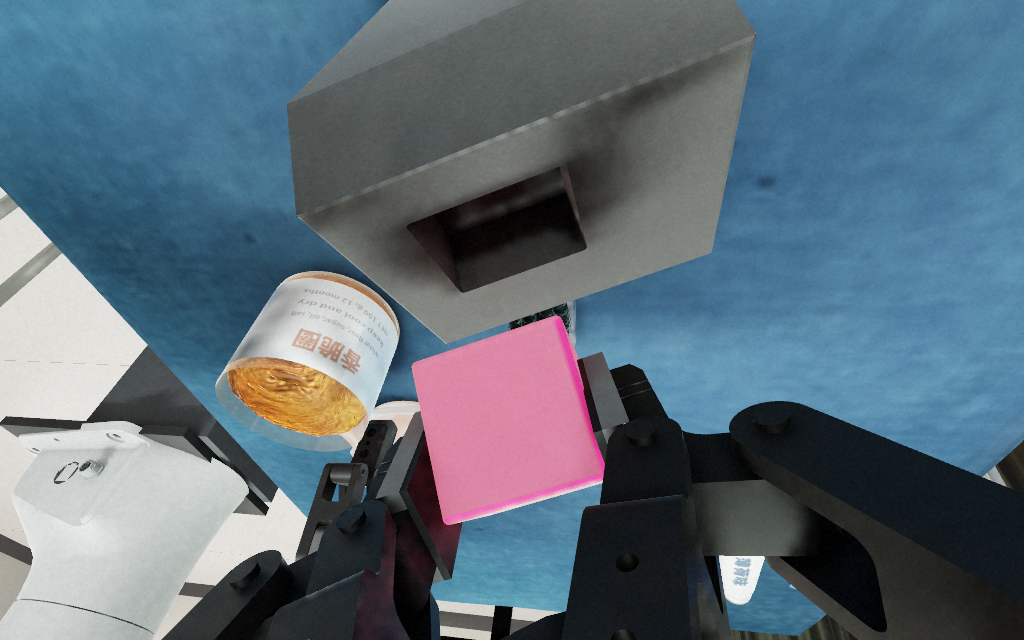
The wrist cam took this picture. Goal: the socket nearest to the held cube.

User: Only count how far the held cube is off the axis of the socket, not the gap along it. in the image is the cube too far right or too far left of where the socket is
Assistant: too far left
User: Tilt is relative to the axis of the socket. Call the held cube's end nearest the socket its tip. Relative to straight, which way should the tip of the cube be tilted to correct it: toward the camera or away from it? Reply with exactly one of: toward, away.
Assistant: away
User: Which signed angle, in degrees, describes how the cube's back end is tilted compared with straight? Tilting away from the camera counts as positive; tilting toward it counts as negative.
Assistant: +4°
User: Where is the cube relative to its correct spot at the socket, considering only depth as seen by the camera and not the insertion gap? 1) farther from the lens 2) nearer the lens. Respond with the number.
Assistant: 1
